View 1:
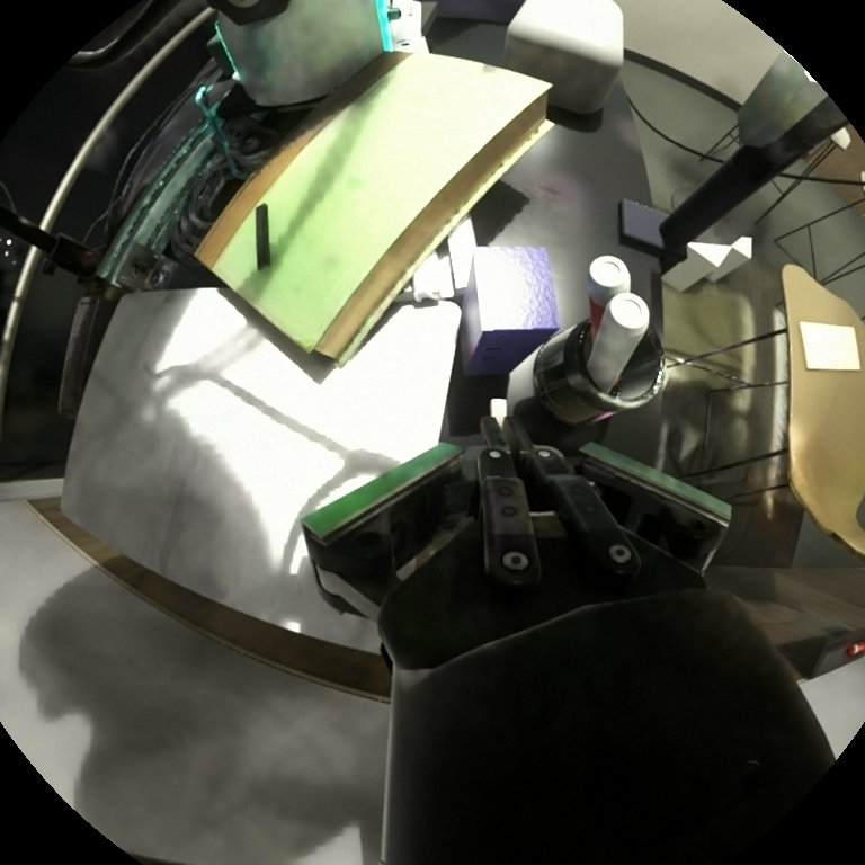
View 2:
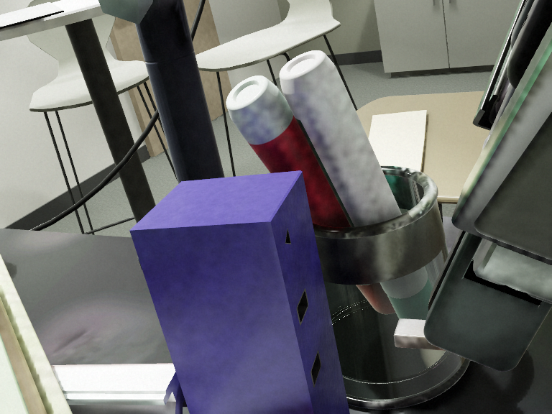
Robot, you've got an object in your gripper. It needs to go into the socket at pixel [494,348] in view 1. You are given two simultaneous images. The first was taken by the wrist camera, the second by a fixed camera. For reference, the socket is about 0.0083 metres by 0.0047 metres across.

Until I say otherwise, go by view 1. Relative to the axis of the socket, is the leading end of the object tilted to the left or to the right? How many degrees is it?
Right, 5 degrees

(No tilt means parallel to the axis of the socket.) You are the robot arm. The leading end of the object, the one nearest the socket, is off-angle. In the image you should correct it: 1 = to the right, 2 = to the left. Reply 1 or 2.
2

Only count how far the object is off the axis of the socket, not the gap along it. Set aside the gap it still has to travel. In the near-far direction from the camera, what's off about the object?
It's too far from the camera.

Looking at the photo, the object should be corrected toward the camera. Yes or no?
Yes

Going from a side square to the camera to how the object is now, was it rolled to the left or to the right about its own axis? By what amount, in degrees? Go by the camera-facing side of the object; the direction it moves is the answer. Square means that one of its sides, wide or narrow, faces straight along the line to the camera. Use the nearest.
Unclear from this view: probably between 4 degrees right and 38 degrees right. I'd look again from closer, or from another side.

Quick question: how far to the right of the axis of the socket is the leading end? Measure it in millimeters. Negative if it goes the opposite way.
0
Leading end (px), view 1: (498, 399)
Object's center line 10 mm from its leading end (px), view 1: (498, 420)
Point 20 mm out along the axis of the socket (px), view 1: (498, 391)
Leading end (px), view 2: (396, 332)
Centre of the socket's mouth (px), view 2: (302, 306)
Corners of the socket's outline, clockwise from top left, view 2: (304, 290), (307, 305), (300, 323), (297, 308)
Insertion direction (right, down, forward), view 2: [-0.94, 0.07, 0.33]
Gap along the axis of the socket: 23 mm
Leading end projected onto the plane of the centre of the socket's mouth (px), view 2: (310, 332)
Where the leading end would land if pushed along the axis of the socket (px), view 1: (494, 353)

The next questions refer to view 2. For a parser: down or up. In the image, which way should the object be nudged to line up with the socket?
up

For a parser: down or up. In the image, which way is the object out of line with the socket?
down
